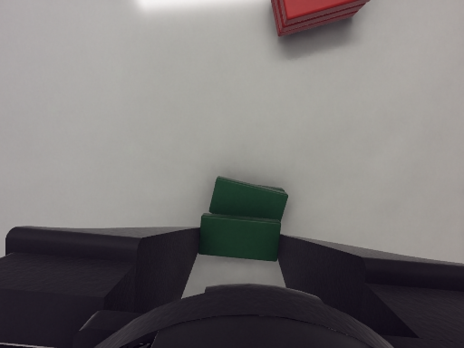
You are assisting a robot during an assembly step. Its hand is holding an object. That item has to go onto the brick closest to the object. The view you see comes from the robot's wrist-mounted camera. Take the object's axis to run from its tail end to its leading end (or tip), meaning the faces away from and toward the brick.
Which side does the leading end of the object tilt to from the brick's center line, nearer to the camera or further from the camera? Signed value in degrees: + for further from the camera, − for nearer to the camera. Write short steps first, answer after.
If it were straight, the object would be seen about 25° from end-on
It's seen about 18° from end-on
Its tail end leans 25 - 18 = 7° nearer to the camera, so its leading end points further from the camera
Answer: 7
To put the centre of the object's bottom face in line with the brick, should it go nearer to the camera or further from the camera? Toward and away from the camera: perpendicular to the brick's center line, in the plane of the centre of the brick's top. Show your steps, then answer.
Leading end at (239, 234), brick at (248, 203)
Gap along the axis ≈ 7.1 mm
Pushed straight on, it lands at (239, 229)
Its miss has a component of 24.7 px further from the camera
Scale that way ≈ 1.65 px/mm
Offset = 24.7 / 1.65 = 15.0 mm
Answer: Nearer
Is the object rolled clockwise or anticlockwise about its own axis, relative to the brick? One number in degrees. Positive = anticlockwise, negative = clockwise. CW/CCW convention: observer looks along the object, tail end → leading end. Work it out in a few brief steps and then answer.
Across its leading end, its midline runs from (201, 231) to (277, 238)
Matched to the brick, that would run from (202, 225) to (276, 243)
So it's rolled about 9° anticlockwise
Answer: 9
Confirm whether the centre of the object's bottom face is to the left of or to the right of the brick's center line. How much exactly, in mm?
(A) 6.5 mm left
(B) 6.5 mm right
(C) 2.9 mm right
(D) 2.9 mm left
A
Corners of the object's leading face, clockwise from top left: (202, 212), (279, 219), (275, 257), (199, 249)
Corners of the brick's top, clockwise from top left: (216, 177), (289, 194), (279, 229), (207, 212)
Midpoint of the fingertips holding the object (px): (238, 239)
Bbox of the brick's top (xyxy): [207, 177, 289, 229]
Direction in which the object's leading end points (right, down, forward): [0.02, -0.07, 1.00]
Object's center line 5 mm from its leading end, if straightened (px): (239, 238)
